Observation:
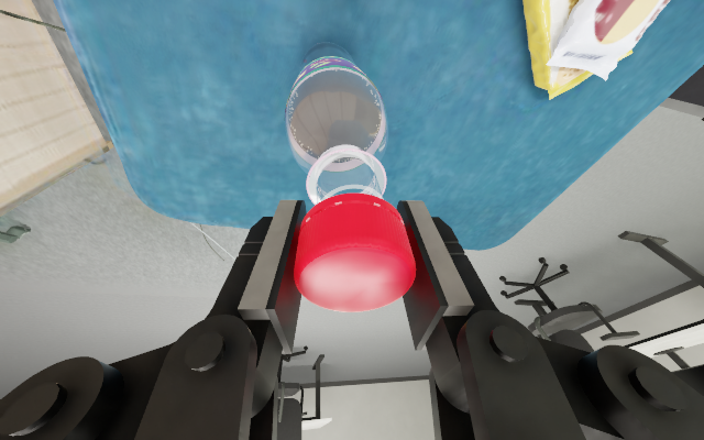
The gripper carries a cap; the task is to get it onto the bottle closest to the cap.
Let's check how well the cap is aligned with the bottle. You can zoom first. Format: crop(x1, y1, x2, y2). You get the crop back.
crop(230, 110, 440, 320)
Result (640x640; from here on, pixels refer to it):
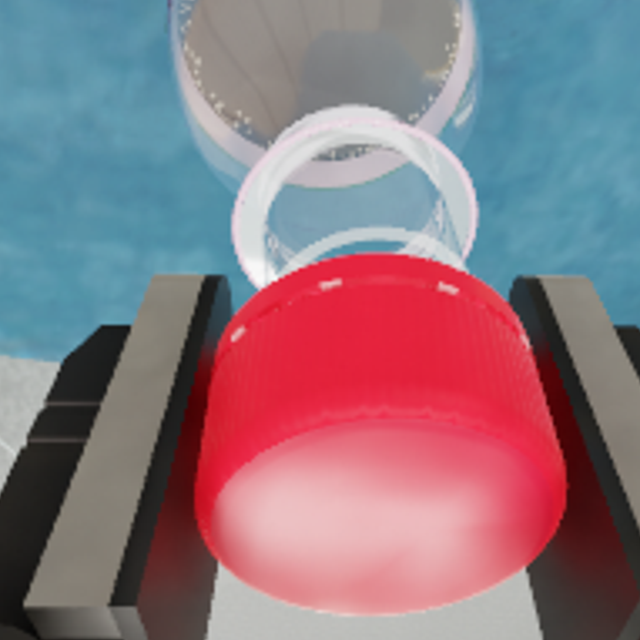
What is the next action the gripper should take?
Tilt the cap's rear end 3.4° right and 3.1° farther from the camera, pivoting on its leading end. Move the cap 0.0009 m right and 0.0042 m farther from the camera. Then guide it straight on.
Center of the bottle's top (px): (371, 315)
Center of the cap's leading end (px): (373, 382)
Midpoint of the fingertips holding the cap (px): (371, 380)
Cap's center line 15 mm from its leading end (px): (382, 513)
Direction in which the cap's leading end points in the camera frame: [-0.05, -0.65, 0.76]
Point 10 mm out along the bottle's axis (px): (381, 376)
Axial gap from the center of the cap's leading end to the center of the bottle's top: 0.0145 m
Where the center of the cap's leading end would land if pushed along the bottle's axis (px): (359, 288)
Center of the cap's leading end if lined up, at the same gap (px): (386, 408)
